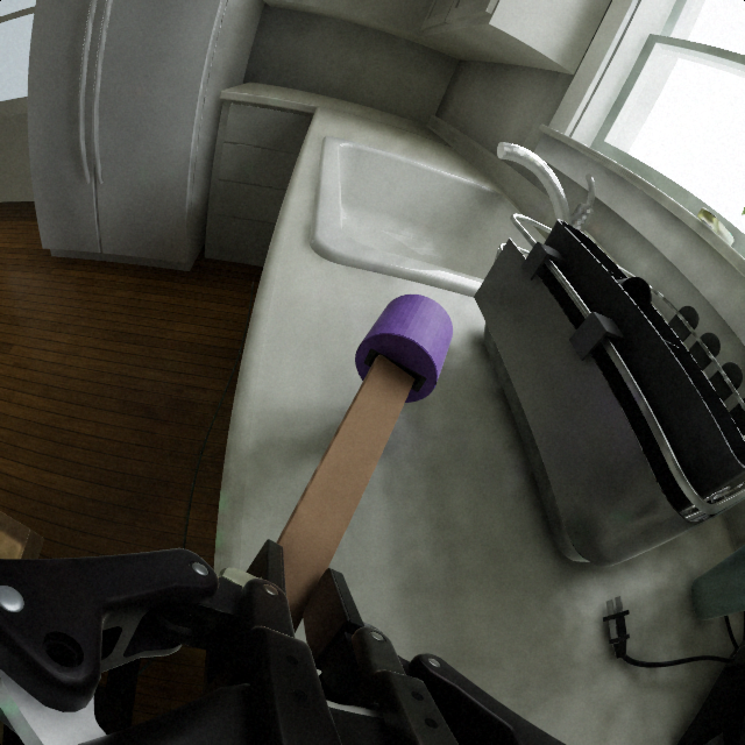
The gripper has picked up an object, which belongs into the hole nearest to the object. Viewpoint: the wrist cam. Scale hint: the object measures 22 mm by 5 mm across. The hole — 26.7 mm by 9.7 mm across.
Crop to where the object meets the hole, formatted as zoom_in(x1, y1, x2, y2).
zoom_in(330, 300, 530, 500)
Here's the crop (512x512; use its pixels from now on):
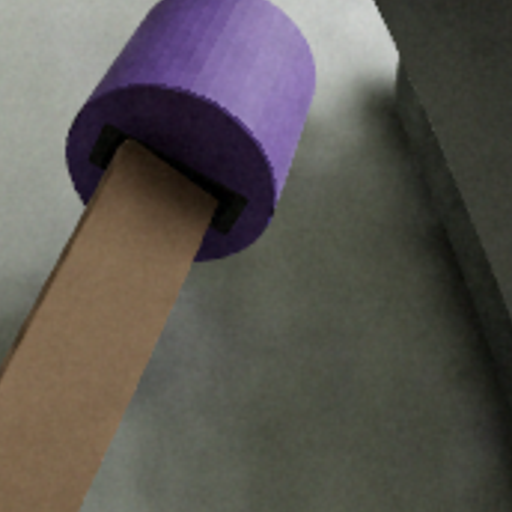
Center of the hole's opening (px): (167, 179)
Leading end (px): (169, 174)
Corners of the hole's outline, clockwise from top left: (115, 131), (236, 196), (216, 226), (99, 164)
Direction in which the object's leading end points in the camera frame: [0.39, -0.74, 0.55]
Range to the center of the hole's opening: 18.3 cm
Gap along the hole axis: 1.4 mm
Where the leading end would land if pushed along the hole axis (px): (171, 170)
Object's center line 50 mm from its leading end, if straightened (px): (71, 362)
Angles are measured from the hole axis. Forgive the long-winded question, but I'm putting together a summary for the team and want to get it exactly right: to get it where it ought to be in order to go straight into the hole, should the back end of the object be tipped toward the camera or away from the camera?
Toward
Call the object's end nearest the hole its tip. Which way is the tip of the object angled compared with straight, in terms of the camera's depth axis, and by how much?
Toward the camera, 13°
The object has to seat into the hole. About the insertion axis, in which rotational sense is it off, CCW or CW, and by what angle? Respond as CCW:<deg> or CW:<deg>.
CW:14
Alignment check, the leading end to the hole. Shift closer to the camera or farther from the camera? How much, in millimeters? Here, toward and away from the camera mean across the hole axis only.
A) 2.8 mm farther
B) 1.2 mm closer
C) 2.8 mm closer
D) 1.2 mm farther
A
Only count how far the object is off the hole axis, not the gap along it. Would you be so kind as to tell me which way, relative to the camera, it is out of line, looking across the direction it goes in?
Toward the camera
